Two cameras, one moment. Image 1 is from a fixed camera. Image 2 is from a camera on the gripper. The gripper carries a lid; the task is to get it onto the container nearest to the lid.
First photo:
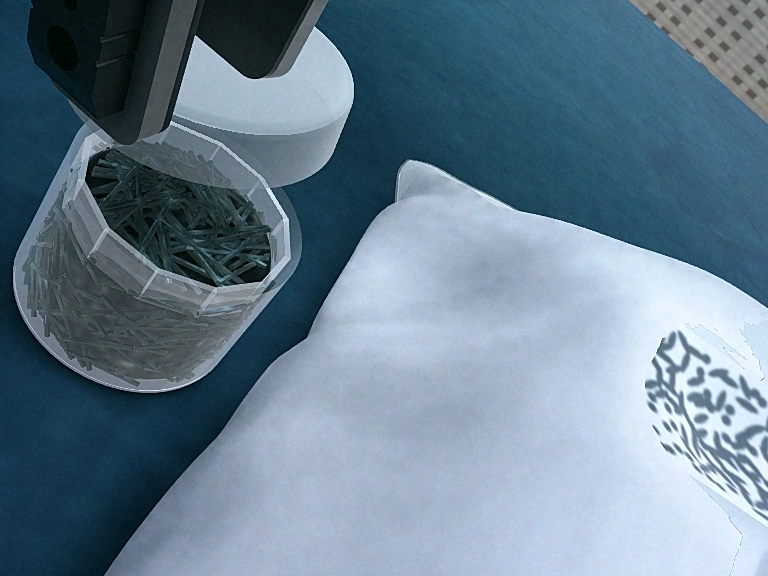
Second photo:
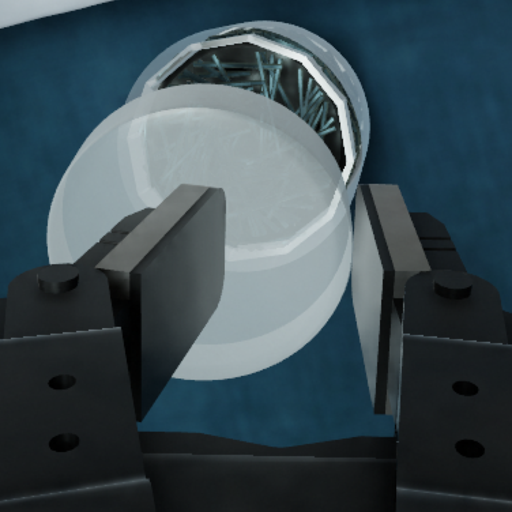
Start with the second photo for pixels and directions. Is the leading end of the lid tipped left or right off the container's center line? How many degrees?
7.1° left

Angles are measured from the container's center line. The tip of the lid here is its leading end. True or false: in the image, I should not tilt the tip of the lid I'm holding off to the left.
True

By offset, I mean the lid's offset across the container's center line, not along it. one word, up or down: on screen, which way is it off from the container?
down

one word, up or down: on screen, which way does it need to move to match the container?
up

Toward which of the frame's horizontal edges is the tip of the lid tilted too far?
Toward the top edge
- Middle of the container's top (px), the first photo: (192, 200)
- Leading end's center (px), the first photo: (206, 98)
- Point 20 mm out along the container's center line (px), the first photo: (237, 133)
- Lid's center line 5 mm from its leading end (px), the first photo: (212, 76)
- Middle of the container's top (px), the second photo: (239, 149)
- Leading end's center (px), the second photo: (206, 220)
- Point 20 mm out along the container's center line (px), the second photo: (218, 168)
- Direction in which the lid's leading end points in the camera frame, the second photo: [-0.02, -0.30, 0.96]
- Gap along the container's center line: 0.0190 m
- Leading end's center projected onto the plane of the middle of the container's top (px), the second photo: (227, 197)
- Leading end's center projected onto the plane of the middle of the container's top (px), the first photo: (166, 163)

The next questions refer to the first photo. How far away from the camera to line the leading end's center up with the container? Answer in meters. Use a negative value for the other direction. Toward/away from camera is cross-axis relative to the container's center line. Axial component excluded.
-0.0062

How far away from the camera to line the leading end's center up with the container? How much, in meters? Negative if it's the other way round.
-0.0062

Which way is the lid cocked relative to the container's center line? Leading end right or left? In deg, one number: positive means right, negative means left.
13.6

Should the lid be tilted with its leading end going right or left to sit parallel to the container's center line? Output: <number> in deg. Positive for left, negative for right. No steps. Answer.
13.6

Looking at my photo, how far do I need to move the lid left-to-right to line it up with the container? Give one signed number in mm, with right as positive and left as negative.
+8.4 mm

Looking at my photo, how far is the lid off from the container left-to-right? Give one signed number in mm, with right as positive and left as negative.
-8.4 mm
